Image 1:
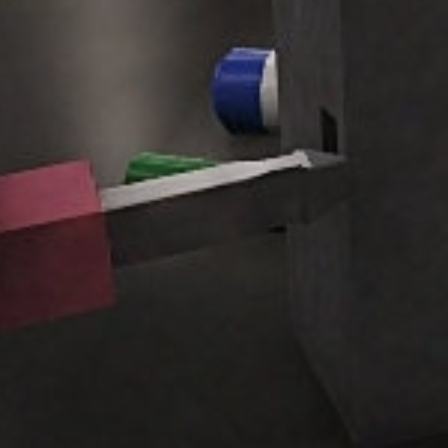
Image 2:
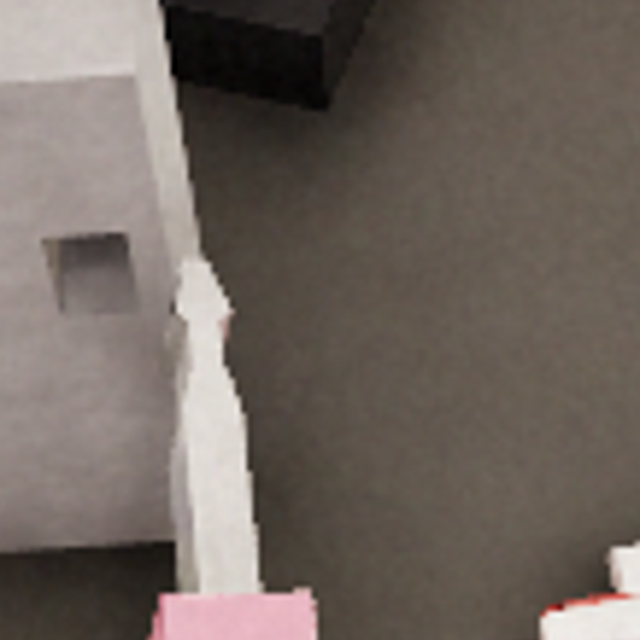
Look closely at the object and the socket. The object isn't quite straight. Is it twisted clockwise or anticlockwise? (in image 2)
clockwise
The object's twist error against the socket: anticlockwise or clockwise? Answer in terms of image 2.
The twist error is clockwise.
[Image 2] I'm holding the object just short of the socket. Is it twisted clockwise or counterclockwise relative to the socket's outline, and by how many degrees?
Clockwise, 13 degrees.
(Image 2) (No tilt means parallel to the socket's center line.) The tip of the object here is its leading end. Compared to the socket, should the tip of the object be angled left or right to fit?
Right.
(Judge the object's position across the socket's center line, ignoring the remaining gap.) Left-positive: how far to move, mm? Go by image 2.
8.5 mm
